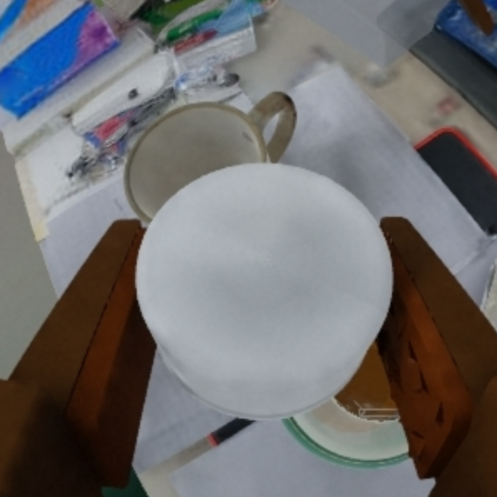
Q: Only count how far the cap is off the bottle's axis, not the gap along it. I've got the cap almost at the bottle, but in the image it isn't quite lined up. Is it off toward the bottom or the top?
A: top
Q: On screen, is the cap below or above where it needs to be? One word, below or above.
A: above
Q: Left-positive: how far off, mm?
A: 20.1 mm
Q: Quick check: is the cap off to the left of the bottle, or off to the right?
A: It's off to the left.
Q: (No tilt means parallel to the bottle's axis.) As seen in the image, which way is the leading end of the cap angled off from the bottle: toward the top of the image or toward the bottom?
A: bottom
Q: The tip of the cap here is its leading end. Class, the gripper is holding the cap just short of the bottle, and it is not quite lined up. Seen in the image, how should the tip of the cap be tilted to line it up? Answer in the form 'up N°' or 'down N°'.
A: up 12°
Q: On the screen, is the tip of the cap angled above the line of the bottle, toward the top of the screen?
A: No
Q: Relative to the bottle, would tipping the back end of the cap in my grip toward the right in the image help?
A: No
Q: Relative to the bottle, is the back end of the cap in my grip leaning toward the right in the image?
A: Yes
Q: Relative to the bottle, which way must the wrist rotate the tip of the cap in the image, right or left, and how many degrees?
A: Right, 10 degrees
